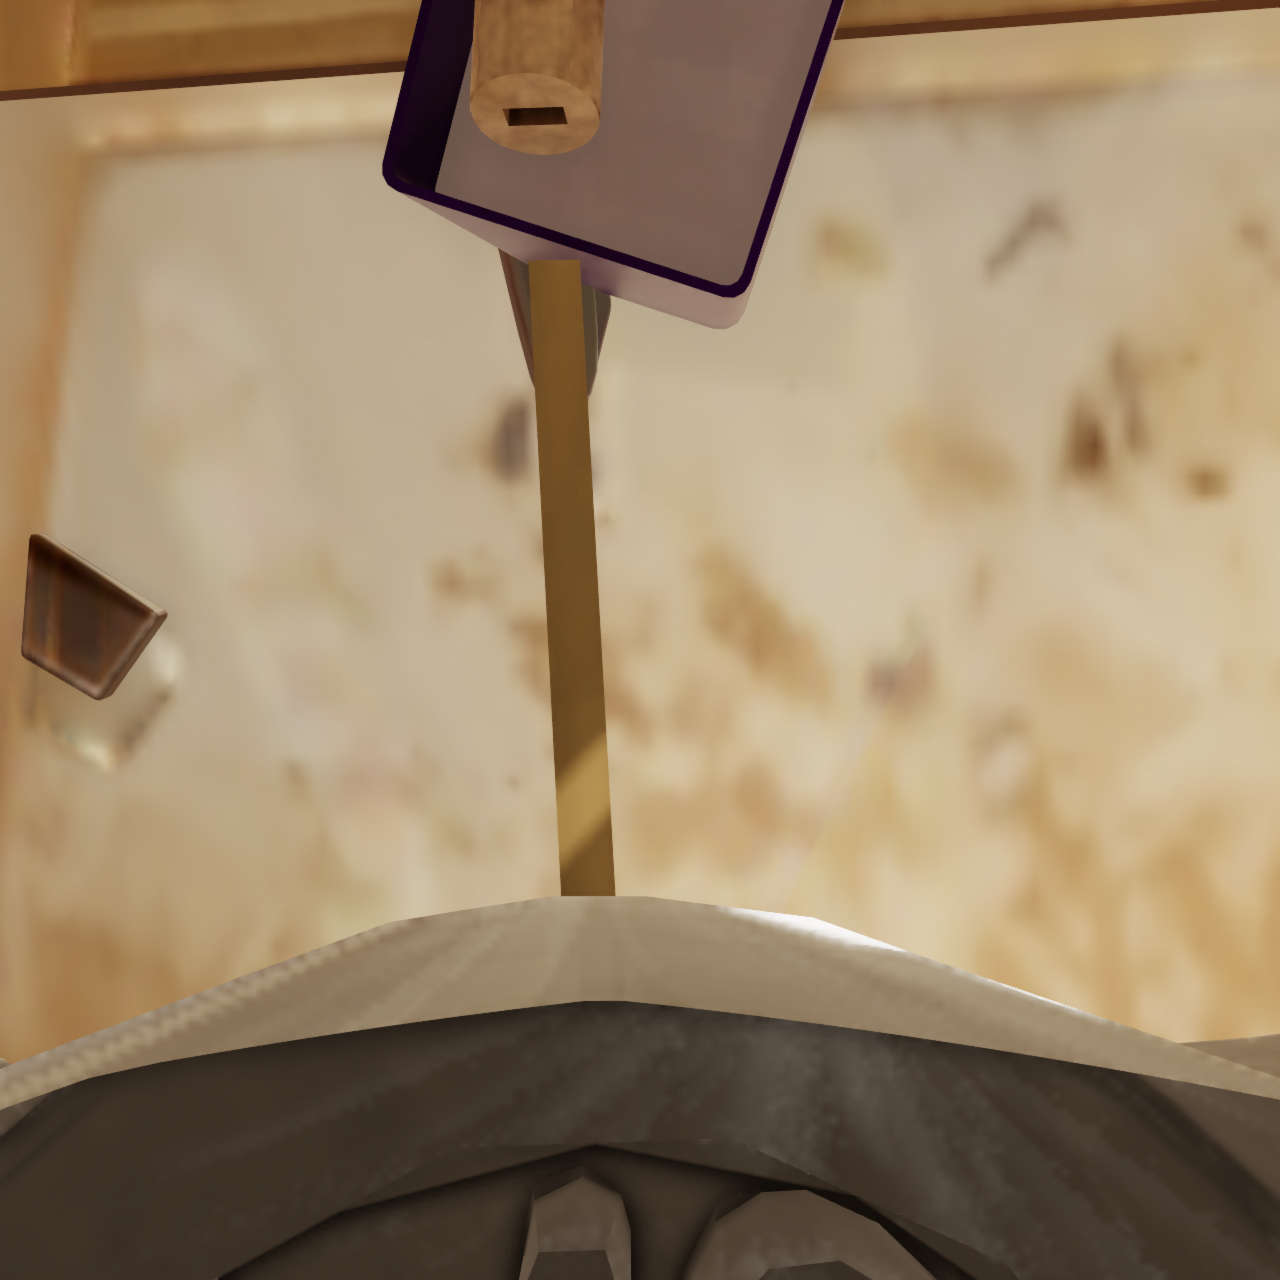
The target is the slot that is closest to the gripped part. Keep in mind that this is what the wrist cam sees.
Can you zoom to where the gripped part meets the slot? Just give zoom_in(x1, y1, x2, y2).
zoom_in(300, 50, 750, 500)
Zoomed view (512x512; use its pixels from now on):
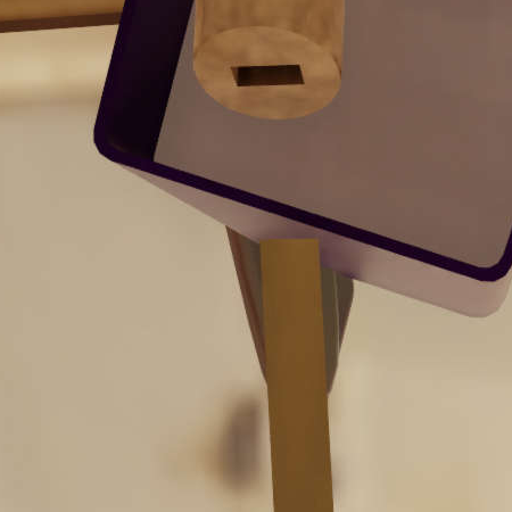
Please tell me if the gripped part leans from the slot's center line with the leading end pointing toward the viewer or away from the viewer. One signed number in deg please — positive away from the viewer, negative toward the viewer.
-0.5
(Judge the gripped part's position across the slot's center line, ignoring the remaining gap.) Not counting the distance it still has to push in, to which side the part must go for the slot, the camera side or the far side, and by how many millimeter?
To the camera side, 1.9 mm.
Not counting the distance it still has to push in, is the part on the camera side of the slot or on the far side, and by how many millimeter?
On the far side, 1.9 mm.
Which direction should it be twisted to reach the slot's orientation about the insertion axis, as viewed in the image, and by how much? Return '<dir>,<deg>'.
counterclockwise,9.7
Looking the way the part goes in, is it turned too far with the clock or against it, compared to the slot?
With it
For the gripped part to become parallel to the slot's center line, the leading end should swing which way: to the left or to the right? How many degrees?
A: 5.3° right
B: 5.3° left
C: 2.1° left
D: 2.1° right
A
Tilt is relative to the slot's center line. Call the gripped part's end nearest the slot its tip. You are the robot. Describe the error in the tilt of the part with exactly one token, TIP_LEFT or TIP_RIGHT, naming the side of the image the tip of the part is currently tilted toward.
TIP_LEFT
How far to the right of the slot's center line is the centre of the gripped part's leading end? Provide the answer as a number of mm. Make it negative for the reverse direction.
+4.4
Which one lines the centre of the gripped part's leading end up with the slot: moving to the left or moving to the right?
Left
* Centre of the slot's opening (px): (267, 75)
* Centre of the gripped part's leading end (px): (289, 243)
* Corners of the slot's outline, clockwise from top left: (230, 66), (299, 64), (304, 84), (237, 86)
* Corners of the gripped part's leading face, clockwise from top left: (259, 239), (318, 238), (318, 247), (260, 248)
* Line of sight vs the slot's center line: 56.2°
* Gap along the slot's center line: 25.9 mm
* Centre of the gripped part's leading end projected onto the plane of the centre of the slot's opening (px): (295, 86)
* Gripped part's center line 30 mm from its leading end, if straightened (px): (281, 431)
